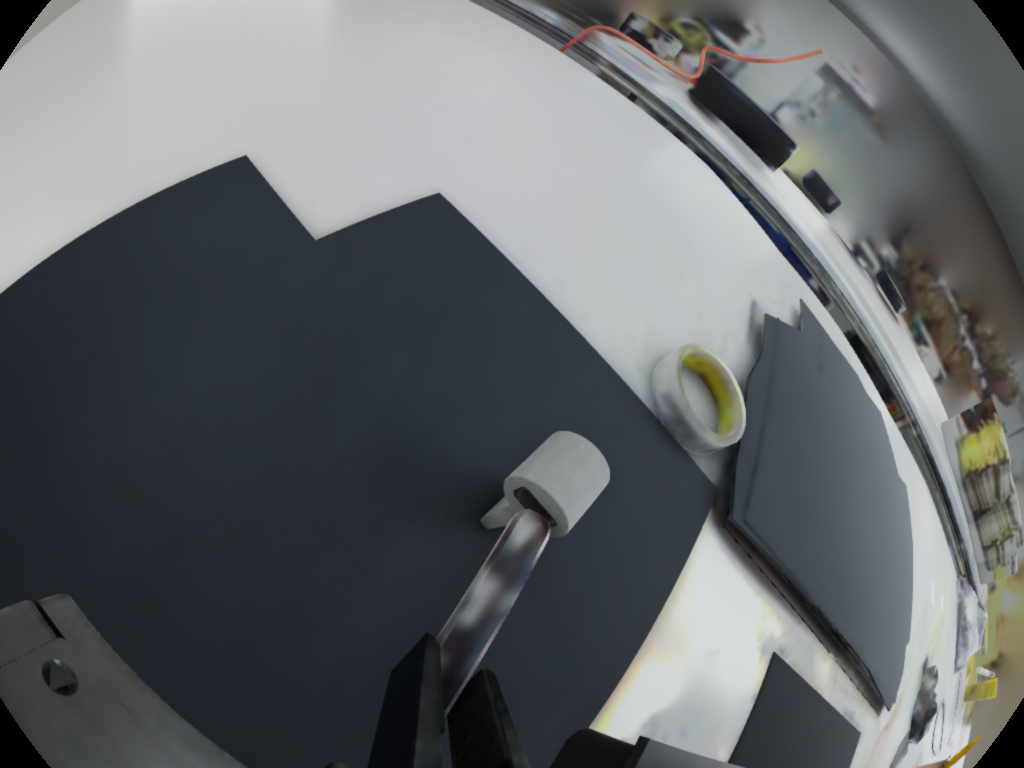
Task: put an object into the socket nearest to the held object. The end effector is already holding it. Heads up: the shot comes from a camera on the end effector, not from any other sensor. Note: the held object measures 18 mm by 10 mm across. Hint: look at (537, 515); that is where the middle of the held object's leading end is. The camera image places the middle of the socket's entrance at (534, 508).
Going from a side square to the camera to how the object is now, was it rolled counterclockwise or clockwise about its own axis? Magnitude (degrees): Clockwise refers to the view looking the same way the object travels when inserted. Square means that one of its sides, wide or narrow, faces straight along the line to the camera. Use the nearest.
clockwise, 12°
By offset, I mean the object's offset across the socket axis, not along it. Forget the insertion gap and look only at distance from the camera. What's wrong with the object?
Too far from the camera.
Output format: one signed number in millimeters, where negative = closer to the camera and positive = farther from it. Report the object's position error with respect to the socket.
1.8
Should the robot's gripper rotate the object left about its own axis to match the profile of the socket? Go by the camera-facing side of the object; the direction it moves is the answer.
no
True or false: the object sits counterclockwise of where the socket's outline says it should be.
True.
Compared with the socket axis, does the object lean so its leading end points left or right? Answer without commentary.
left
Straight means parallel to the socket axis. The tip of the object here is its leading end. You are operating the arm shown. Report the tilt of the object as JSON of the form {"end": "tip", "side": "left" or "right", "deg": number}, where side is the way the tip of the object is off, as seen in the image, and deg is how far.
{"end": "tip", "side": "left", "deg": 13}
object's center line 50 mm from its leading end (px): (482, 610)
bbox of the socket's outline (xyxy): [516, 489, 553, 525]
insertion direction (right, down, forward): [0.64, -0.49, 0.59]
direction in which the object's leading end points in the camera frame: [0.46, -0.60, 0.65]
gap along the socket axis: 1.0 mm
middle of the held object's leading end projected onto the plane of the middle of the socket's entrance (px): (538, 514)
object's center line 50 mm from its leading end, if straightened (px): (459, 594)
